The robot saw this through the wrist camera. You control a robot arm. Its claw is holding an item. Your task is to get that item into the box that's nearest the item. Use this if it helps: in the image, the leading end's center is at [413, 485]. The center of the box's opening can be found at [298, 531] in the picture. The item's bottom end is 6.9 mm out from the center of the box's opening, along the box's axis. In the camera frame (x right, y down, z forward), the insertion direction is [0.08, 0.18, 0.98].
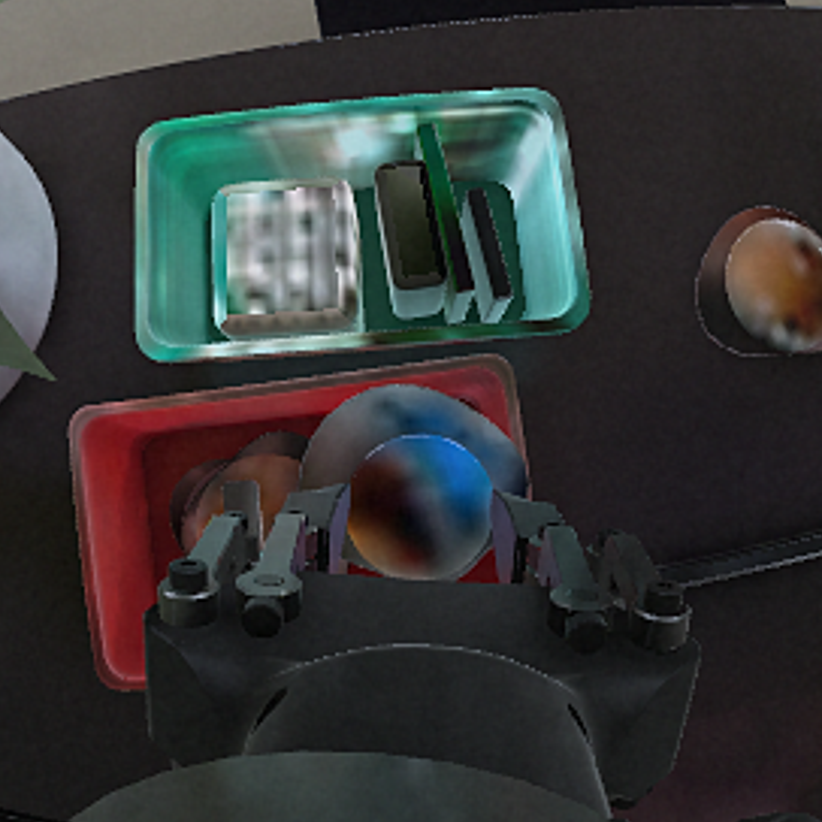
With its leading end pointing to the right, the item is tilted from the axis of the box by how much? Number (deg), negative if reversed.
1

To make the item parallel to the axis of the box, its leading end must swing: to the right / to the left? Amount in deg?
left, 1°

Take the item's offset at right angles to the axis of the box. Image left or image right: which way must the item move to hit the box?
Image left

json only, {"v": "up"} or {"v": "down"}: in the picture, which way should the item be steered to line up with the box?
{"v": "down"}

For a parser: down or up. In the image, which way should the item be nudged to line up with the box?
down
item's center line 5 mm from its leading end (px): [413, 487]
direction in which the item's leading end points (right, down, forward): [0.09, 0.05, 0.99]
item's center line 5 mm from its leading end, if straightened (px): [413, 485]
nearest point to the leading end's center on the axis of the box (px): [295, 533]
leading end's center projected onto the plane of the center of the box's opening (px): [413, 485]
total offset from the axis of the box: 38.5 mm
